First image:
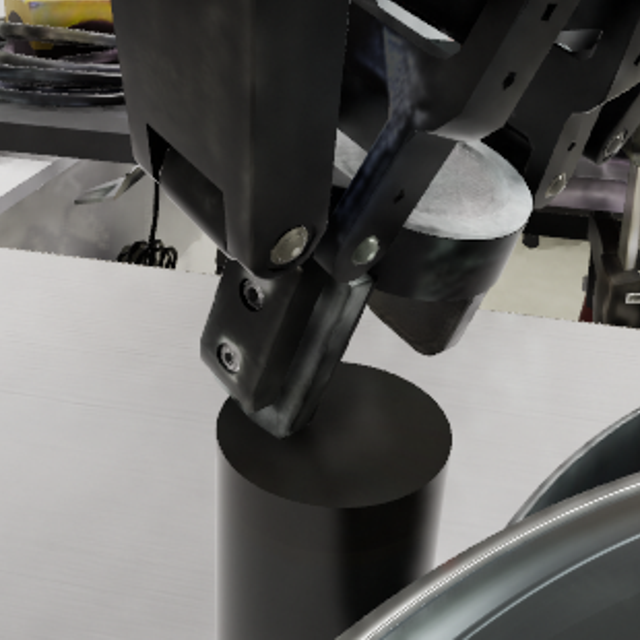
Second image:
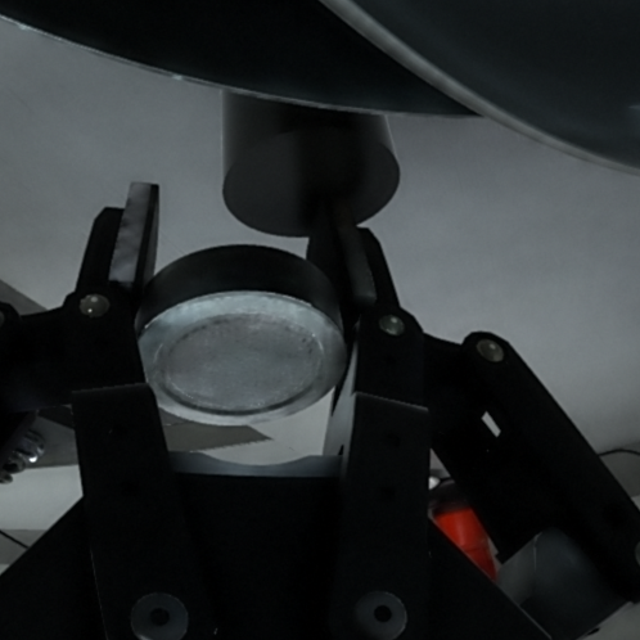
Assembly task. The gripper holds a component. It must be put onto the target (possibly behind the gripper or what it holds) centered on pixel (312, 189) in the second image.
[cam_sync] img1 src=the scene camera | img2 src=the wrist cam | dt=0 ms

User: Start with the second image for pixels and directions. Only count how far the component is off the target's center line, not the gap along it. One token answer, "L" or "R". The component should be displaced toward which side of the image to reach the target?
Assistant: R
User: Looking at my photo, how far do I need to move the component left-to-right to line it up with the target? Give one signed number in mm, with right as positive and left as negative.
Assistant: +18.4 mm
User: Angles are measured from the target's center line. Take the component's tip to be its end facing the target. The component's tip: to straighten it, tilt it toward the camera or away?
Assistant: Toward, by 15°.
